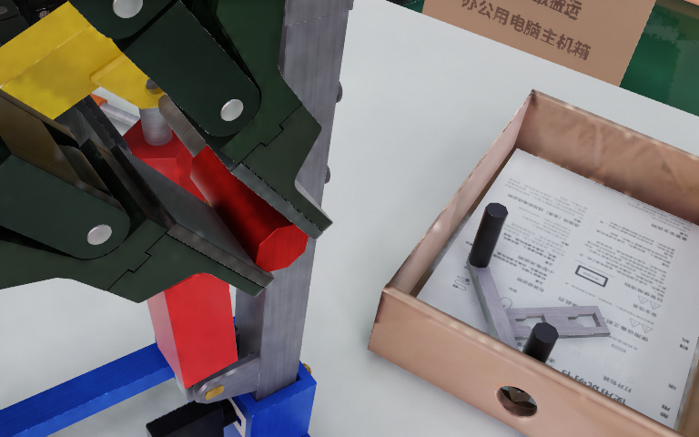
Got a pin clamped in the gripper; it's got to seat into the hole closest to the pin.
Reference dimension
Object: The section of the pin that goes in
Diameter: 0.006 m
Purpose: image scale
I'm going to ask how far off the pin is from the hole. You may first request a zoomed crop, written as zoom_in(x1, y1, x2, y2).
zoom_in(110, 40, 250, 180)
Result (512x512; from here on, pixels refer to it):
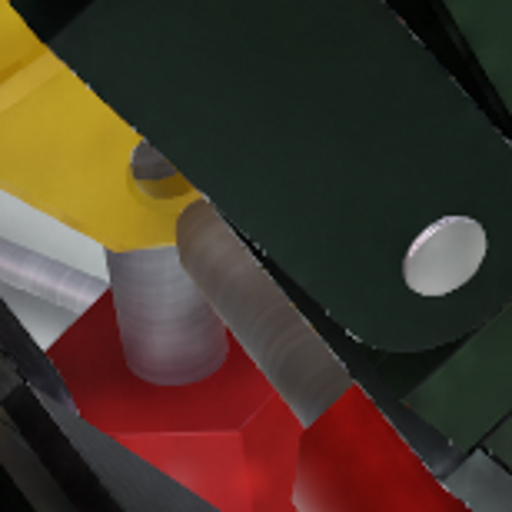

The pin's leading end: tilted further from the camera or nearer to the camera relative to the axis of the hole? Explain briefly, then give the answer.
If it were straight, the pin would be seen about 44° from end-on
It's seen about 40° from end-on
Its back end leans 44 - 40 = 4° nearer to the camera, so its leading end points further from the camera
Answer: Further

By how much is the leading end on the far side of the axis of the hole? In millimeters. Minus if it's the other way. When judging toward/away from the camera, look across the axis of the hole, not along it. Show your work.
Leading end at [206, 224], hole at [178, 162]
Gap along the axis ≈ 8.0 mm
Pushed straight in, it lands at [151, 157]
Its miss has a component of 20.5 px nearer to the camera
Scale that way ≈ 11.29 px/mm
Offset = 20.5 / 11.29 = 1.8 mm
Answer: -1.8

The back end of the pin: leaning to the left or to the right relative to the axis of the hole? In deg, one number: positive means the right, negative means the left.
-1

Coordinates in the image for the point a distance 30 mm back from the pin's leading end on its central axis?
[414, 487]

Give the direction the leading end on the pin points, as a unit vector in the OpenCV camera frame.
[-0.55, -0.61, 0.57]
